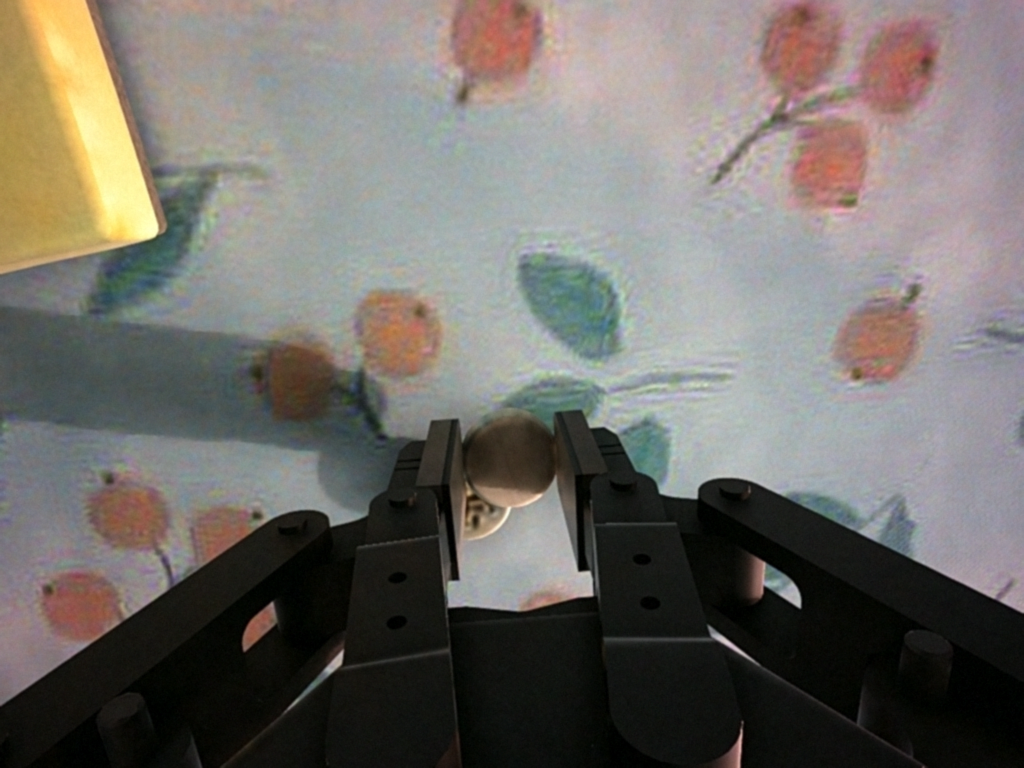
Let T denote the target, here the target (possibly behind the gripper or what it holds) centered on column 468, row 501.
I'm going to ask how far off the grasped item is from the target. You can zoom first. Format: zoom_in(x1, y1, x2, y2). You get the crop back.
zoom_in(330, 220, 670, 560)
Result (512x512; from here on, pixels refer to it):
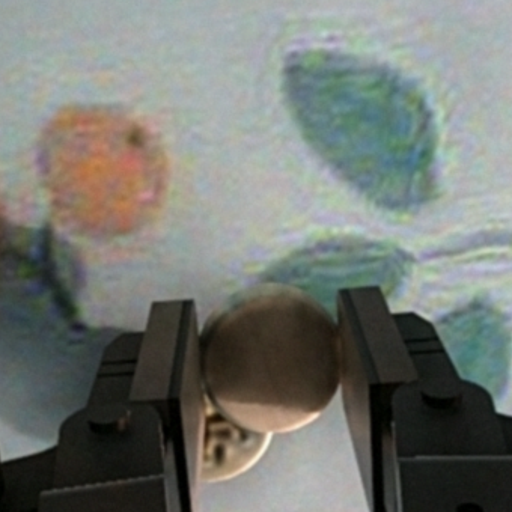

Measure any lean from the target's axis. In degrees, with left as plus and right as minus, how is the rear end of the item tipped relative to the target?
+3°

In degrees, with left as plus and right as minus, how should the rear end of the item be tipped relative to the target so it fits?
-3°

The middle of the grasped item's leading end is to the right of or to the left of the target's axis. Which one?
Right

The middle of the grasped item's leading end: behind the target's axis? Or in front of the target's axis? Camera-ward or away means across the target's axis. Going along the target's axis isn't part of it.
In front

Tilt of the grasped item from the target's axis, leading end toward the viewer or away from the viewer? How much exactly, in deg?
5° away

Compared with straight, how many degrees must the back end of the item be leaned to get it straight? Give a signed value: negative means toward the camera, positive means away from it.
+5°

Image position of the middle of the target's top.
(208, 424)

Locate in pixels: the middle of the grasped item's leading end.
(269, 348)

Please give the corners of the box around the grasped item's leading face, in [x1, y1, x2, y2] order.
[200, 281, 338, 414]

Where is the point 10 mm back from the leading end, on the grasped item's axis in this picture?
(270, 365)

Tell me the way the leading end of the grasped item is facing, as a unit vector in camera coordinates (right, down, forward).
[-0.02, -0.17, 0.98]

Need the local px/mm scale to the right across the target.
5.6

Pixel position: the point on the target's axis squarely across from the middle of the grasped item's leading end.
(208, 430)

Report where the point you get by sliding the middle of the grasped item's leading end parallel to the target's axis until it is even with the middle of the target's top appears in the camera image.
(268, 343)
